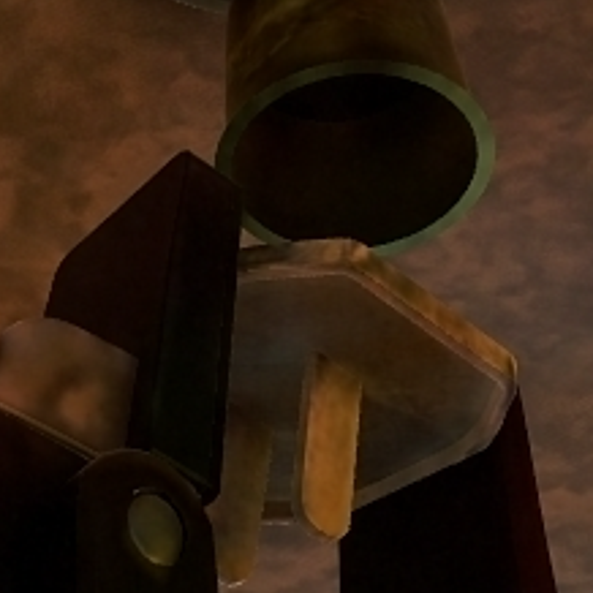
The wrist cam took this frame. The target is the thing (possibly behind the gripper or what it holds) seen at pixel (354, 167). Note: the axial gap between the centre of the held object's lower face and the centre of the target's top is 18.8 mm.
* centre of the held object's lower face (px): x=290, y=381
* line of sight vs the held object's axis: 54°
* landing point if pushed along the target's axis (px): x=280, y=239
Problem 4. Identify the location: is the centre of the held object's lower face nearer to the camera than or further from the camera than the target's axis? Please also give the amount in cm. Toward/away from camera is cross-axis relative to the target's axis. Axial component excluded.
further, 0.99 cm
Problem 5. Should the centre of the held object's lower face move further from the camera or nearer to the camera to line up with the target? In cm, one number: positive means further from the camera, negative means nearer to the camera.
-0.99
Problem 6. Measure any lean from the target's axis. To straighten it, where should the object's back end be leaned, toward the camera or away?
It should be leaned away from the camera.
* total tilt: 10°
